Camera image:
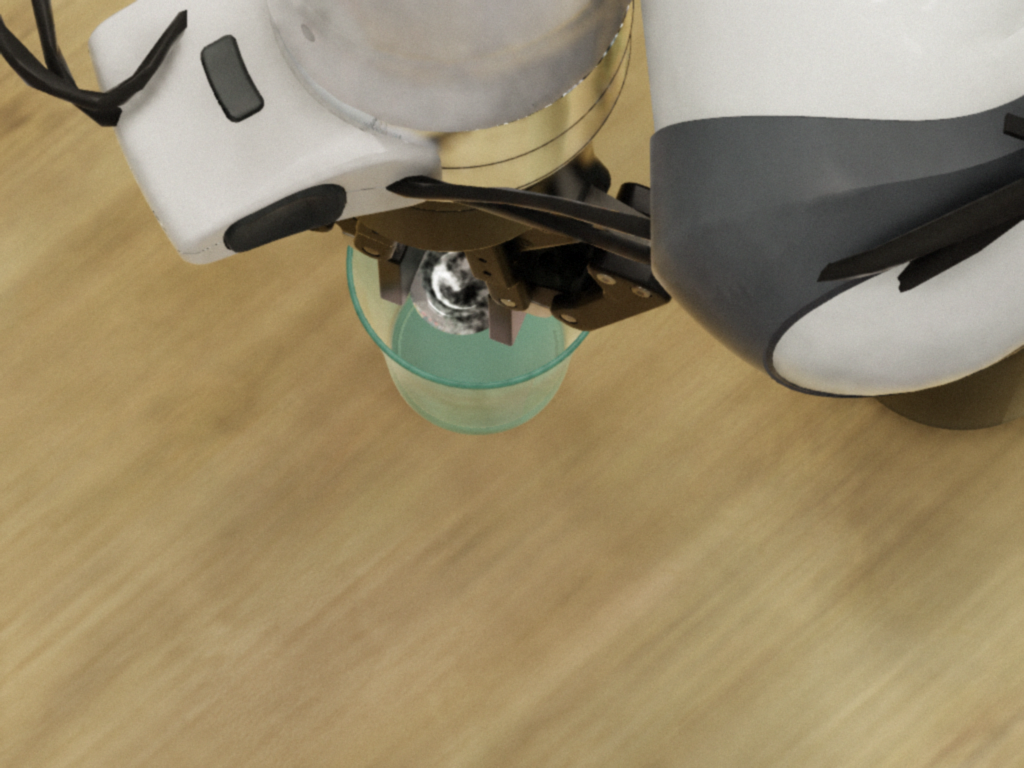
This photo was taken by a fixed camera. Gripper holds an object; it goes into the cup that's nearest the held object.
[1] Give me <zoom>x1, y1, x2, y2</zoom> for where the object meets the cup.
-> <zoom>140, 130, 620, 610</zoom>
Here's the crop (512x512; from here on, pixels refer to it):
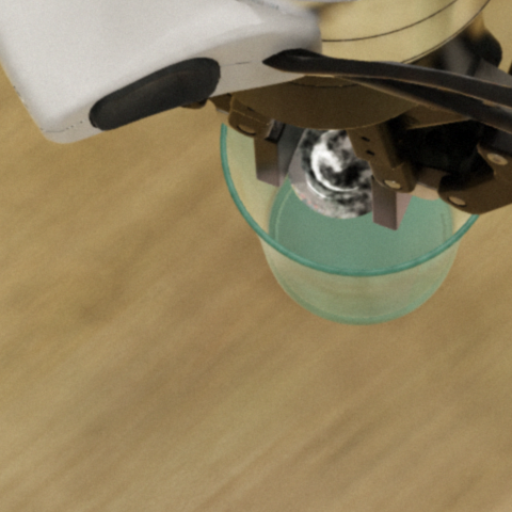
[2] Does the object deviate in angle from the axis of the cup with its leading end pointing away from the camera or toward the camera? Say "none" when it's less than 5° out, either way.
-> none
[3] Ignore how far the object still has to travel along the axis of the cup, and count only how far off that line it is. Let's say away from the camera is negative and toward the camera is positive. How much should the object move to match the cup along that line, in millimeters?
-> -9.8 mm
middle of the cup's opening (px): [360, 141]
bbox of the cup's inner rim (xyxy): [226, 16, 495, 269]
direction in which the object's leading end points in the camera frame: [0.01, 0.31, 0.95]
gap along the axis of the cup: 8.3 mm
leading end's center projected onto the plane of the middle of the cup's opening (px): [343, 175]
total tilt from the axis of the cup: 1°
